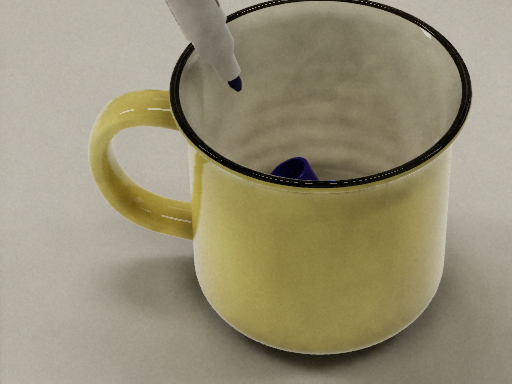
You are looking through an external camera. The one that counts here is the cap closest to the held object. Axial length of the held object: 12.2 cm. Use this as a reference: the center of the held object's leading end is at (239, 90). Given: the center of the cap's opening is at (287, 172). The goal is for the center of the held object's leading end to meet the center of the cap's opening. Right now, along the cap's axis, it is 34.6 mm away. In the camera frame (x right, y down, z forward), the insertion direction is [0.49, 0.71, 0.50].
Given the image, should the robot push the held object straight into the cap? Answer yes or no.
No. Swing the held object's tail end 4 deg to the left and 8 deg further from the camera, pivoting on its leading end. Move the held object 2.8 mm nearer to the camera. Then guide it straight in.
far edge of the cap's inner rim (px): (282, 164)
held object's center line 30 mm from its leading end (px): (202, 22)
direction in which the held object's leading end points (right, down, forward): [0.38, 0.68, 0.62]
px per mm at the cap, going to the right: 2.9
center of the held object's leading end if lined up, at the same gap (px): (237, 96)
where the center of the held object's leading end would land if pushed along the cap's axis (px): (289, 166)
